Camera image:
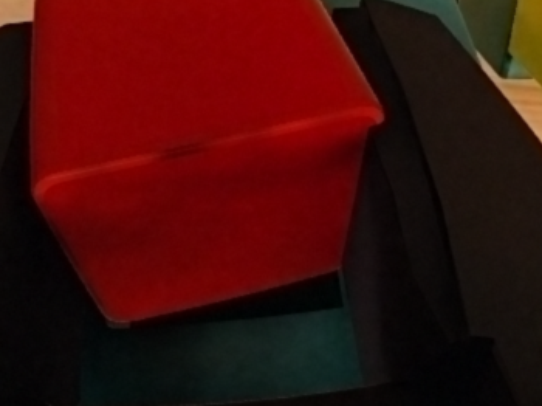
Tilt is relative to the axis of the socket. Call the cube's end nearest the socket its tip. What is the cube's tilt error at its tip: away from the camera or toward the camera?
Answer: The tip is off by 12° toward the camera.
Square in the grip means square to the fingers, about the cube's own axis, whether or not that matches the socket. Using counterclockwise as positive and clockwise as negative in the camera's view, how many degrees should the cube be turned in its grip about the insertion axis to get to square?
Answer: -10°
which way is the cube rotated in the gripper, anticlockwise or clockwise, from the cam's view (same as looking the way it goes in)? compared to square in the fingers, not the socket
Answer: anticlockwise
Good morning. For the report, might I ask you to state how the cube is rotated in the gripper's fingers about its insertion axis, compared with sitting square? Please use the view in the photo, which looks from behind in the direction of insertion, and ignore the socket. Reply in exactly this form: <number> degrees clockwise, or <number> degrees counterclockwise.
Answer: 10 degrees counterclockwise
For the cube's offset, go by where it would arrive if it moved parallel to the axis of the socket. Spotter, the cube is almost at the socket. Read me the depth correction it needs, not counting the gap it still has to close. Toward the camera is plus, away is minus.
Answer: -2.0 mm
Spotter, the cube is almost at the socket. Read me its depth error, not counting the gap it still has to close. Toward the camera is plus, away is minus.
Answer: +2.0 mm
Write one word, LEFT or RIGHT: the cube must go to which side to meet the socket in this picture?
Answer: RIGHT
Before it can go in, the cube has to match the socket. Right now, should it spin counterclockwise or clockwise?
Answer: clockwise
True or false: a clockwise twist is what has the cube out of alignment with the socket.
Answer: False
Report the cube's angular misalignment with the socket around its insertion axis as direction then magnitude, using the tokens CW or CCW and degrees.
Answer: CCW 9
